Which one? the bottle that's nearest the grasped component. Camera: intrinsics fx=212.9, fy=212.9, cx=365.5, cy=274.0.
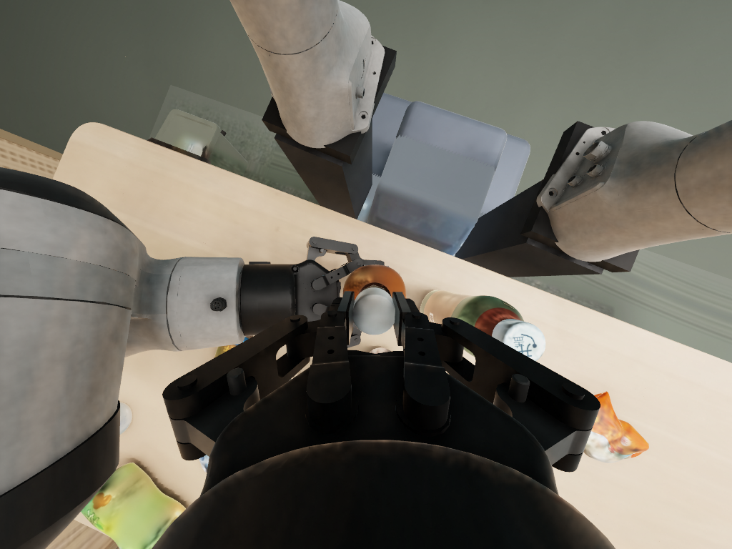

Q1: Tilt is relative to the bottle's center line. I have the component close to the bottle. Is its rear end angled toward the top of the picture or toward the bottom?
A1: Bottom
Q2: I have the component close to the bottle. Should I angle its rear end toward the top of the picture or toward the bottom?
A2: Top
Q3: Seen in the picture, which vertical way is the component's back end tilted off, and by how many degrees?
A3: Down, 16°
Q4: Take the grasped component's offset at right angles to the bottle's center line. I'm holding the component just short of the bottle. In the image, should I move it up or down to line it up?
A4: up
